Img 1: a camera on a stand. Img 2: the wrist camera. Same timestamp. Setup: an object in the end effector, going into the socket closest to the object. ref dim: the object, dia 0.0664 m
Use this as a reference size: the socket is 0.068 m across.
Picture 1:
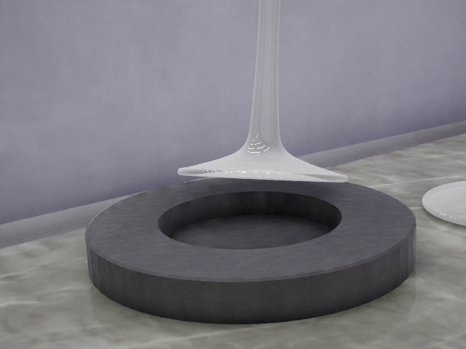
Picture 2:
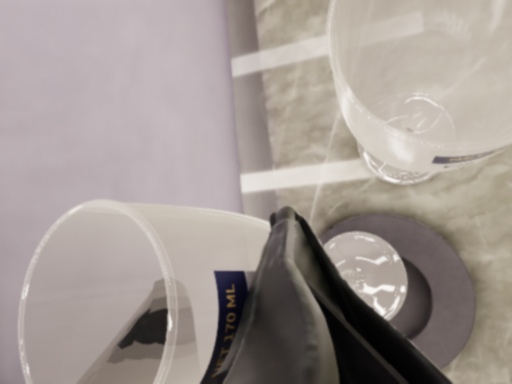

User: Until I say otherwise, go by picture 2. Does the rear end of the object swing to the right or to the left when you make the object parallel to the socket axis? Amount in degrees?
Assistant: right, 11.7°
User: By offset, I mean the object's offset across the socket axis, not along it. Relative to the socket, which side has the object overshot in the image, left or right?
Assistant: Left
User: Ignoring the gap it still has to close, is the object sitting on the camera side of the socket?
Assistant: Yes
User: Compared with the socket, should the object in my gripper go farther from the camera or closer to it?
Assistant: It should go farther from the camera.
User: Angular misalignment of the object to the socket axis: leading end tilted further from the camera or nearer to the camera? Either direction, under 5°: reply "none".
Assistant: further
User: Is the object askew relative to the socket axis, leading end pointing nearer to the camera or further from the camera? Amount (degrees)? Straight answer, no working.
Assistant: further, 10.4°
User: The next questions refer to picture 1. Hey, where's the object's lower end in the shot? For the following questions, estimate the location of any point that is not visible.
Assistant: [262, 178]
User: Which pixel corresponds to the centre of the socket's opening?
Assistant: [249, 217]
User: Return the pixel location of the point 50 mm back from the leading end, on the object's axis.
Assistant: [268, 51]
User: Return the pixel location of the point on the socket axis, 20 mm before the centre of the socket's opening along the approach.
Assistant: [247, 165]
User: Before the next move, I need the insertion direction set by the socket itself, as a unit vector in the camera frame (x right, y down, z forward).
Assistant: [0.04, 0.96, 0.26]
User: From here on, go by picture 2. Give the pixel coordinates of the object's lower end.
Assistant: [357, 278]
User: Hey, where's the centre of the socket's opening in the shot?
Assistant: [380, 298]
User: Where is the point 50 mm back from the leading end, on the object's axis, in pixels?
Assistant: [336, 281]
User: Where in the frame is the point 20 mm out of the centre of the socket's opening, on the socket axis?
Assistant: [380, 307]
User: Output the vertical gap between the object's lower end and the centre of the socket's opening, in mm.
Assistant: 8.7 mm
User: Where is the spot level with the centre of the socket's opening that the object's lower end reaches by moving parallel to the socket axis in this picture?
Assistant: [358, 275]
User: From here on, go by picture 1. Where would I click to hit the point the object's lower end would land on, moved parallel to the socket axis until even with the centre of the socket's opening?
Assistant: [262, 200]
